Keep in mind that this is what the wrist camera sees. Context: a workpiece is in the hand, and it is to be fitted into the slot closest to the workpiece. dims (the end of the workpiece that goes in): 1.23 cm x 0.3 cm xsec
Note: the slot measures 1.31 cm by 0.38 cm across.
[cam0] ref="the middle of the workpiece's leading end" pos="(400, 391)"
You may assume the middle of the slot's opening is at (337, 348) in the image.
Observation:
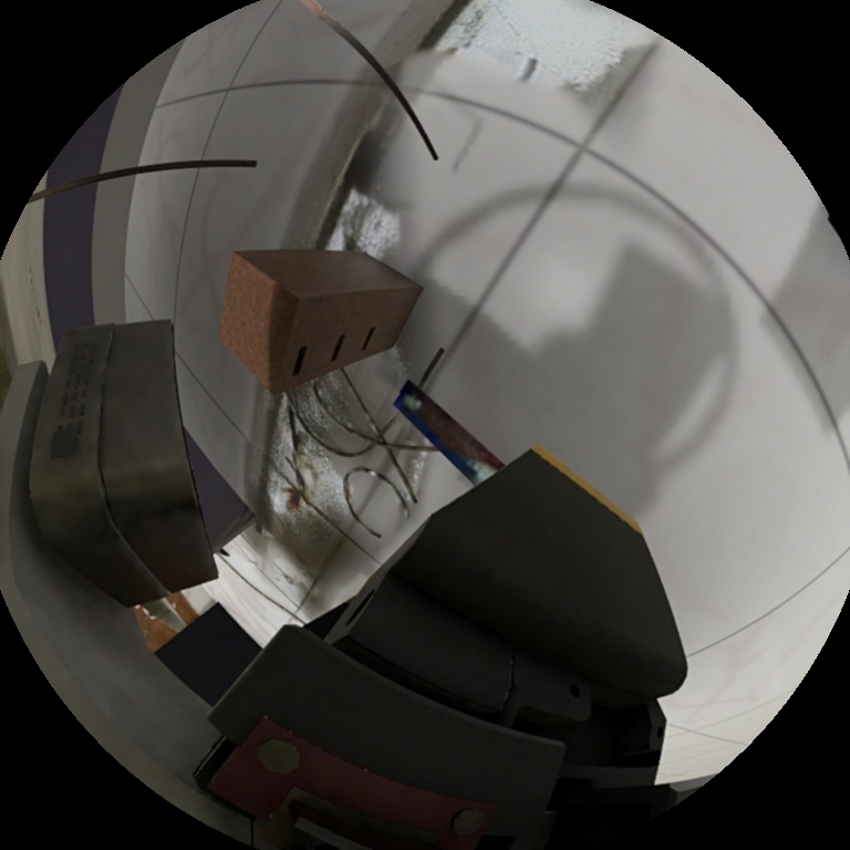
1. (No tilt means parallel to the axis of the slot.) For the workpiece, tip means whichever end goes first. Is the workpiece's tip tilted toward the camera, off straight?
No.
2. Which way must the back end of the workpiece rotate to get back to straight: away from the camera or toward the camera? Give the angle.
Away from the camera, 8.3°
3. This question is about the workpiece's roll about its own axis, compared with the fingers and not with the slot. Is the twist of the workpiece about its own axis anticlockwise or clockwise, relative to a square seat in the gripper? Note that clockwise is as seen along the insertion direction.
clockwise
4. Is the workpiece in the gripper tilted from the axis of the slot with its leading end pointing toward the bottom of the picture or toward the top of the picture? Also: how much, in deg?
up, 4.8°
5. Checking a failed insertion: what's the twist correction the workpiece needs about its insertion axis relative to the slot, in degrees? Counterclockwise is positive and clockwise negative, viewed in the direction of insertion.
14.6°
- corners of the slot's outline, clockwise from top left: (339, 335), (346, 333), (335, 360), (329, 362)
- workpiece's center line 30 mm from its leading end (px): (461, 448)
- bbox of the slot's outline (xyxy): [329, 333, 346, 362]
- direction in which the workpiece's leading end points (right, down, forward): [-0.70, -0.67, 0.26]
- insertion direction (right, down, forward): [-0.78, -0.62, 0.12]
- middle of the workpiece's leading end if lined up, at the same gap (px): (398, 396)
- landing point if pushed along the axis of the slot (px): (339, 343)
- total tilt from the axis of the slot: 9.5°
